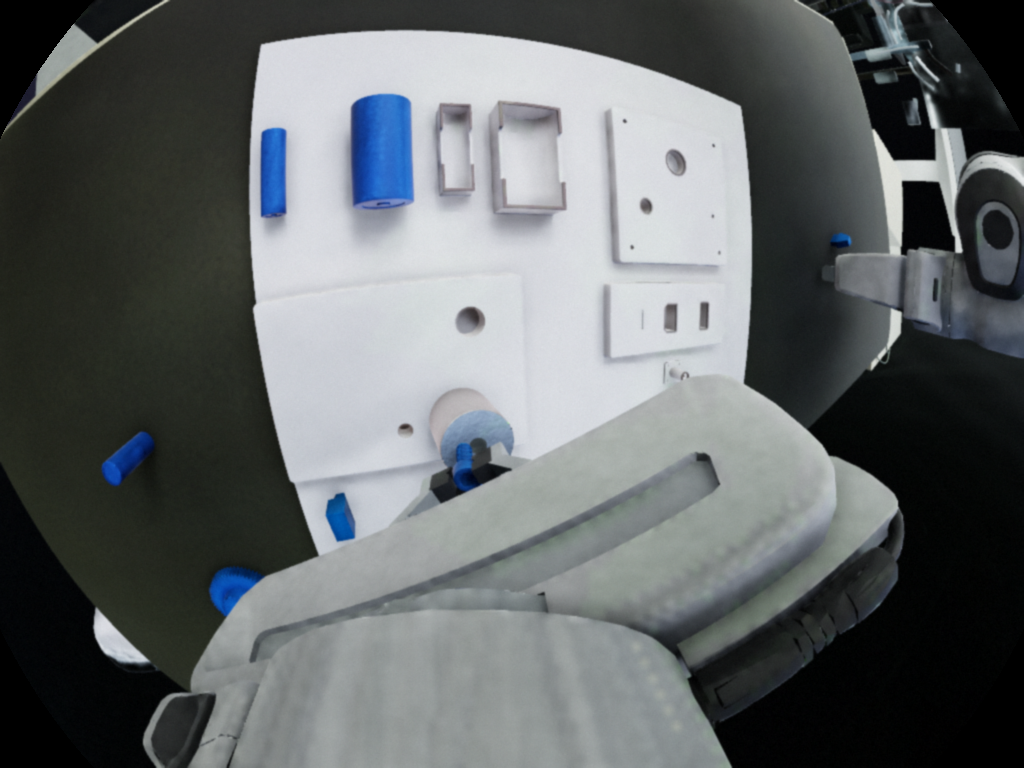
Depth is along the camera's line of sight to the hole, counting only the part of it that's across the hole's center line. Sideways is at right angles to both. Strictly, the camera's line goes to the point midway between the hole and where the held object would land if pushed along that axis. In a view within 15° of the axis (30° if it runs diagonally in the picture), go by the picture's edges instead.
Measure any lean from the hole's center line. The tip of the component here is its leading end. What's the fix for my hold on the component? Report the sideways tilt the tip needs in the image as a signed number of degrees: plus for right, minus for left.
-10°

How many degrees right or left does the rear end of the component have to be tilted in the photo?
10° right.

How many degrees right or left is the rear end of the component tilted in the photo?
10° left.

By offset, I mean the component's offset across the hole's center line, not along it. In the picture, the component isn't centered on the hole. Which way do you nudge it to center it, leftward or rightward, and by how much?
Rightward, 7 mm
